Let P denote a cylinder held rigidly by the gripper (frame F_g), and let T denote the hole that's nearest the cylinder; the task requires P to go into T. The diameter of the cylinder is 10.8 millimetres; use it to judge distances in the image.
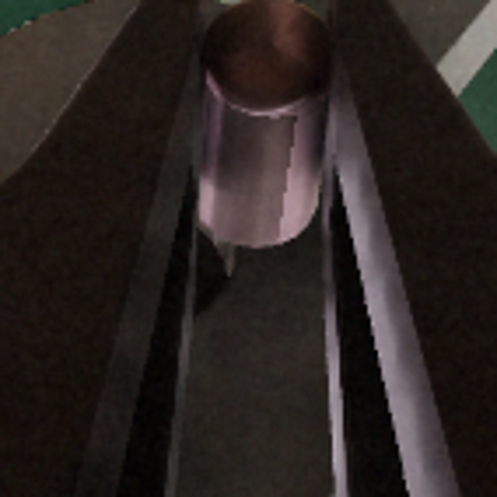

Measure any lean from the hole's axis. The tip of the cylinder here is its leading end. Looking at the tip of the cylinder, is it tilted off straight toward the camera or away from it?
Toward
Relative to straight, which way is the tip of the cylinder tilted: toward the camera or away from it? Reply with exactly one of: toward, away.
toward
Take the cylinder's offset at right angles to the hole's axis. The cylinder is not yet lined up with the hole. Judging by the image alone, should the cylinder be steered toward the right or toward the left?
Toward the left
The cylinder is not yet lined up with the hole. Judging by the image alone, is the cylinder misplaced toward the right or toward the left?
Toward the right
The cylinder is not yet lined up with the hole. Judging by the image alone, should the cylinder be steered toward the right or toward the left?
Toward the left
